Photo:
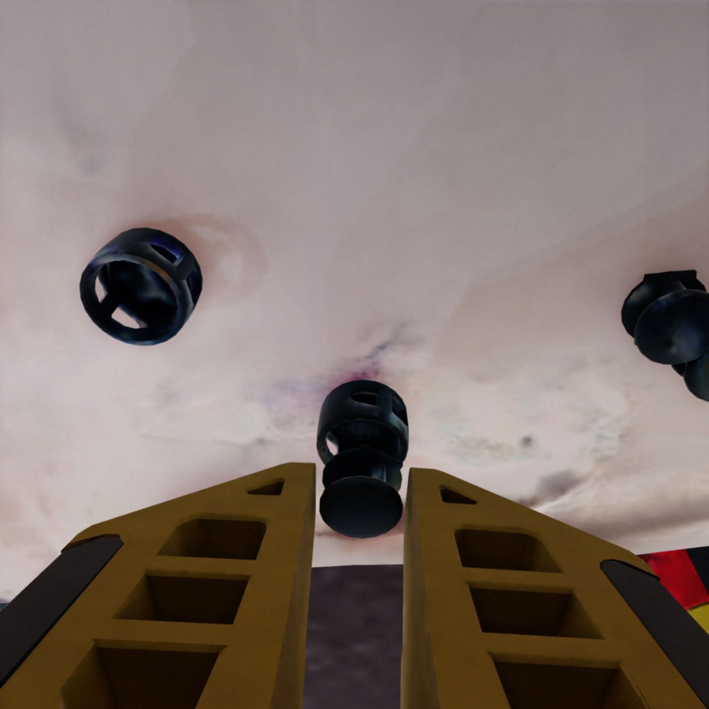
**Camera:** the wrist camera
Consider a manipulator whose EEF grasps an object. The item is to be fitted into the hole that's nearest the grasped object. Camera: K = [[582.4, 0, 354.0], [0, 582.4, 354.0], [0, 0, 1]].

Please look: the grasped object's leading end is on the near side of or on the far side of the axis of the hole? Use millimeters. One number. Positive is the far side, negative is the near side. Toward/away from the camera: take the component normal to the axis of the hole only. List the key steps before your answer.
Leading end at (362, 476), hole at (362, 449)
Gap along the axis ≈ 6.4 mm
Pushed straight in, it lands at (363, 449)
Its miss has a component of 0.1 px to the near side
Scale that way ≈ 4.23 px/mm
Offset = 0.1 / 4.23 = 0.0 mm
Final answer: 0.0

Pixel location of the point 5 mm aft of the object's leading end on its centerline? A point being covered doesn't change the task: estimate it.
(361, 499)

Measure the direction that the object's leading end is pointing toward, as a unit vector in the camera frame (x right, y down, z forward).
[0.04, -0.57, 0.82]
